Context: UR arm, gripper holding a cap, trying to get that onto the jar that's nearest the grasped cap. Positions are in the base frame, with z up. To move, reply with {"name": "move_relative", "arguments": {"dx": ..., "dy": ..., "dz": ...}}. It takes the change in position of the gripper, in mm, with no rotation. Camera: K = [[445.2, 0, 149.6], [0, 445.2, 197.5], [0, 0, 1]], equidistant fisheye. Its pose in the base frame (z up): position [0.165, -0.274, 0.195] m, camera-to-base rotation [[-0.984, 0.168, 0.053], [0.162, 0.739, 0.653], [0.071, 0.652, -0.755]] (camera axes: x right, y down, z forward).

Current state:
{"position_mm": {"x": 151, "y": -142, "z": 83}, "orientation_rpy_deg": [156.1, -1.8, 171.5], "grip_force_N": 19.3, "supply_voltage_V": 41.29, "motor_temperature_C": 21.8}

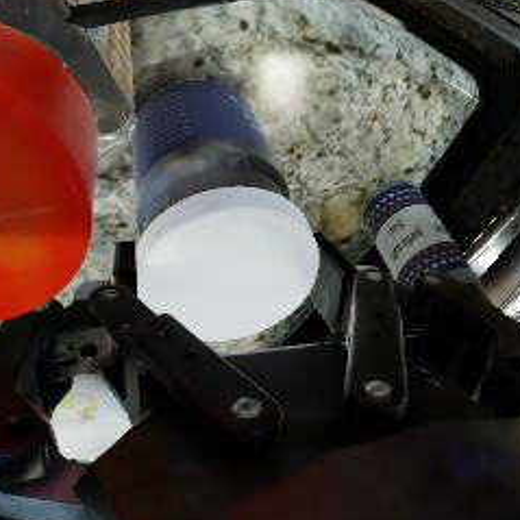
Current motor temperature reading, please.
21.8 C
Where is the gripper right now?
{"x": 151, "y": -142, "z": 83}
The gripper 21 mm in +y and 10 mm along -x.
{"name": "move_relative", "arguments": {"dx": -10, "dy": 21, "dz": 0}}
